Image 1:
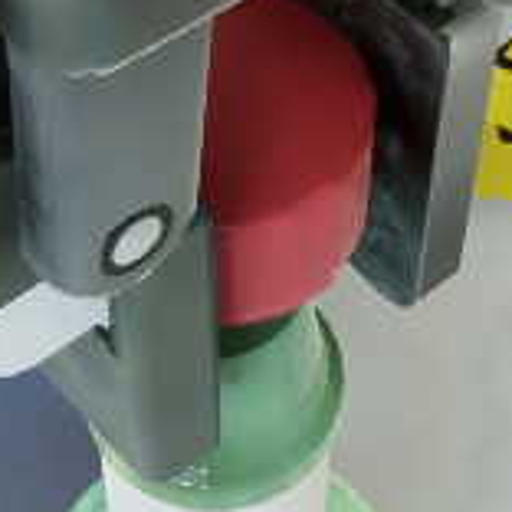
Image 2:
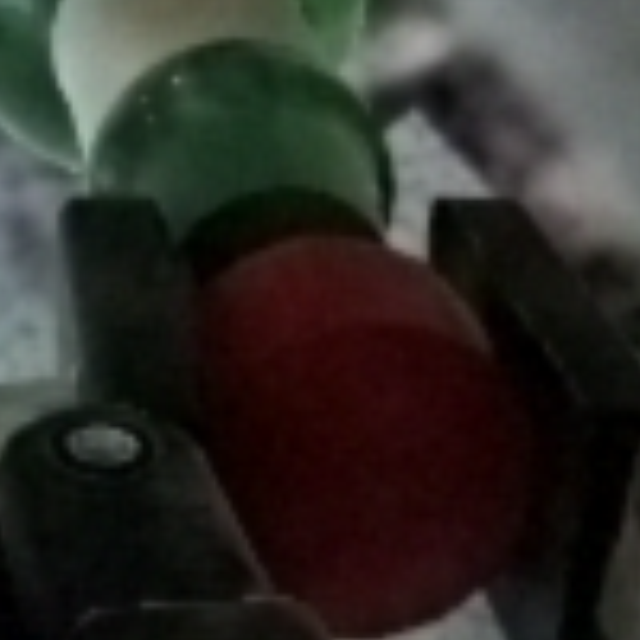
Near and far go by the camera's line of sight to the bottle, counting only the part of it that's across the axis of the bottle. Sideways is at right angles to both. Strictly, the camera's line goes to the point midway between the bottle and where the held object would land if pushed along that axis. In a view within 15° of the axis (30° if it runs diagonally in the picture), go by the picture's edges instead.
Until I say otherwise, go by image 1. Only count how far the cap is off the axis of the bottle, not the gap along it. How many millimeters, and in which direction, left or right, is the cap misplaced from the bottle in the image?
1.7 mm, right
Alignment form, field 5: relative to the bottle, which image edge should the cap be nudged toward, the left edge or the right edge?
Left edge
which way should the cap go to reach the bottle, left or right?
left
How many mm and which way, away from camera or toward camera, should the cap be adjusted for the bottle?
0.6 mm away from the camera.
